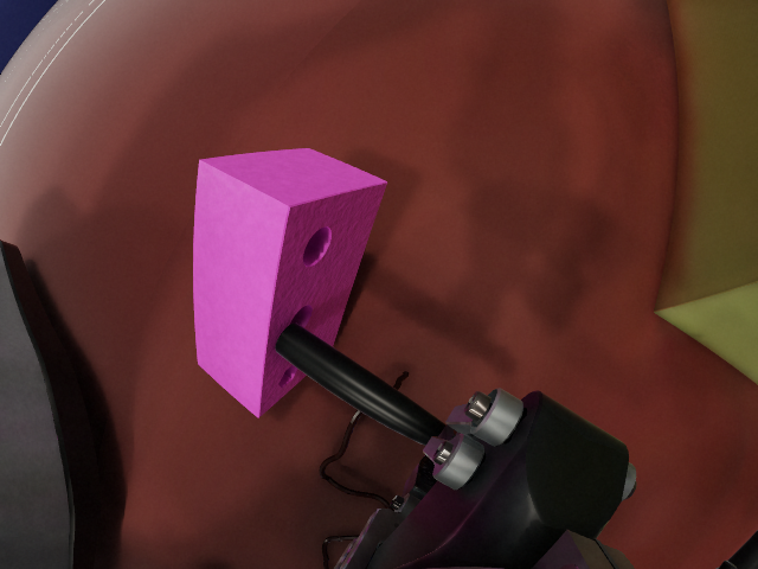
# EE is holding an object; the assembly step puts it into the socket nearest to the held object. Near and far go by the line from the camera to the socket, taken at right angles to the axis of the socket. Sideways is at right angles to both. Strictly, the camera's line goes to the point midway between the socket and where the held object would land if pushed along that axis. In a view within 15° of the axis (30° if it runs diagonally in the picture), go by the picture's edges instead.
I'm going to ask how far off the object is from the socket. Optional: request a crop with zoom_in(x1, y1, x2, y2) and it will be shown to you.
zoom_in(170, 190, 390, 410)
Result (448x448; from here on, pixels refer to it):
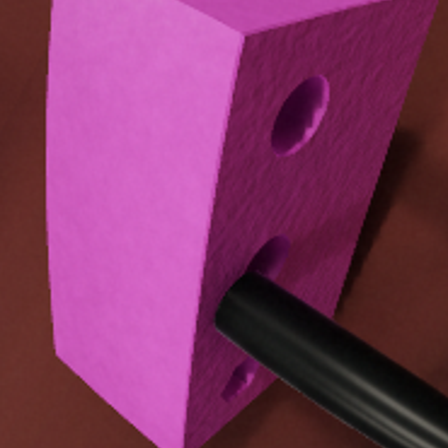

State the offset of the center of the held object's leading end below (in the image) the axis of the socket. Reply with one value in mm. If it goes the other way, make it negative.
11.6

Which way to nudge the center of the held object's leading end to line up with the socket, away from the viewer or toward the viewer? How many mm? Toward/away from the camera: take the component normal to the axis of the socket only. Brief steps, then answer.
Leading end at (236, 299), socket at (265, 268)
Gap along the axis ≈ 0.7 mm
Pushed straight in, it lands at (234, 298)
Its miss has a component of 8.3 px toward the viewer
Scale that way ≈ 1.44 px/mm
Offset = 8.3 / 1.44 = 5.8 mm
Answer: Away, 5.8 mm

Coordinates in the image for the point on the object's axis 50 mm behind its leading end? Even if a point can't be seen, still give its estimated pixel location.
(392, 406)

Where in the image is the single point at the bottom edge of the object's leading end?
(215, 329)

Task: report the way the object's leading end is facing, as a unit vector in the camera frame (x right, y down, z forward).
[-0.84, -0.50, 0.20]

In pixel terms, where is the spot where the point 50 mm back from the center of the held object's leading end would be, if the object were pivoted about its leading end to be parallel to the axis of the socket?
(391, 405)
